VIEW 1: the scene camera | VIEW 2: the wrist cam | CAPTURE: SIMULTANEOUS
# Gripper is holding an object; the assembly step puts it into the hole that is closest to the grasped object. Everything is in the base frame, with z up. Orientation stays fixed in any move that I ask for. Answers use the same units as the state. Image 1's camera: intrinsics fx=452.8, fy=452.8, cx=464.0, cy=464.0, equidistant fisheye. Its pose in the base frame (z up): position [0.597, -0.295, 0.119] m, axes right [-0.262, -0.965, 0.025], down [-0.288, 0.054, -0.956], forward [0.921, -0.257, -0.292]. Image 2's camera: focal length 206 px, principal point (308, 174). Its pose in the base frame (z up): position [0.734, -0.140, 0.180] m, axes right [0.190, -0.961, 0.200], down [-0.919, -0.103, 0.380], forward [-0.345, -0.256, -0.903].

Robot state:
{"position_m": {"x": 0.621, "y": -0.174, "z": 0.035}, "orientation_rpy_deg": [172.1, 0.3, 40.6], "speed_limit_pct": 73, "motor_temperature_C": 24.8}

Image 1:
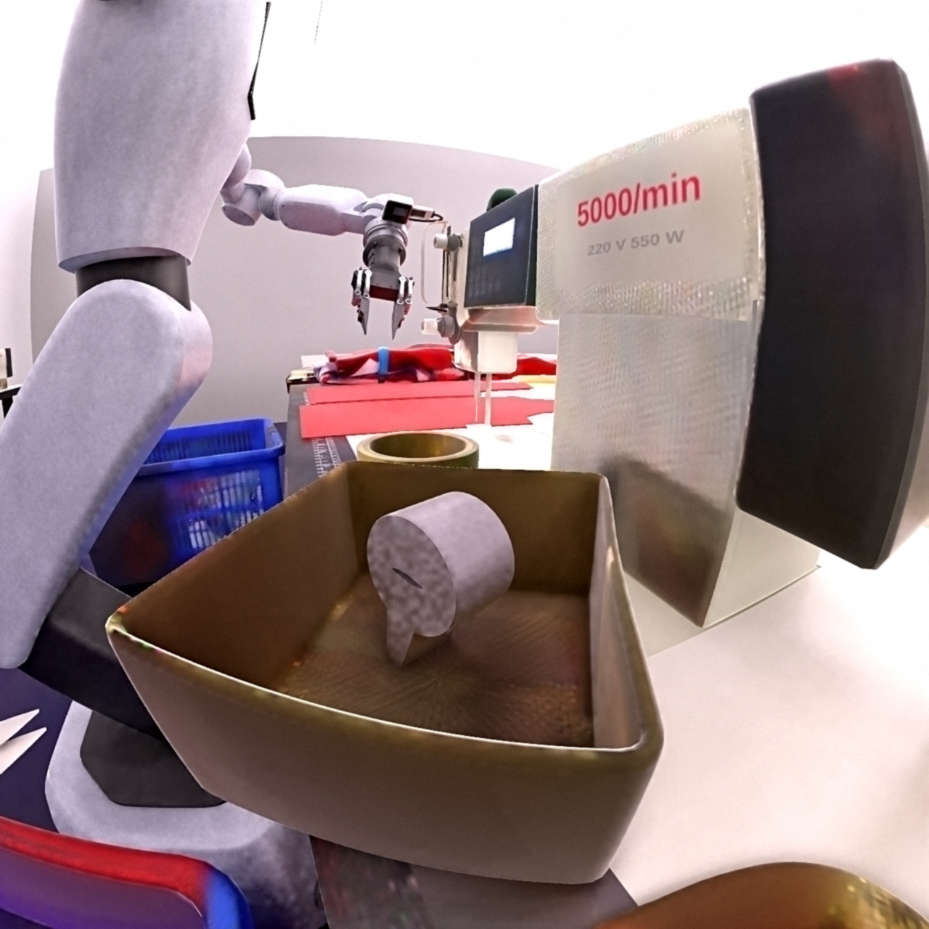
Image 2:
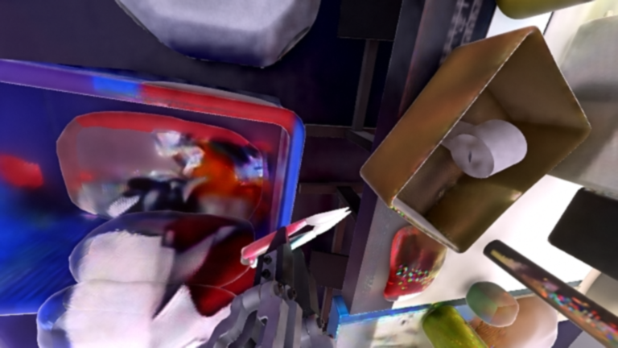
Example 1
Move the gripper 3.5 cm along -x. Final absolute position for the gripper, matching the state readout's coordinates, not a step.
{"x": 0.586, "y": -0.174, "z": 0.035}

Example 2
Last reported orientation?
[172.1, 0.3, 40.6]

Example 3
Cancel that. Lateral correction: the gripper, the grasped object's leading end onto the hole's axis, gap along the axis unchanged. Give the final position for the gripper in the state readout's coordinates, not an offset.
{"x": 0.618, "y": -0.176, "z": 0.035}
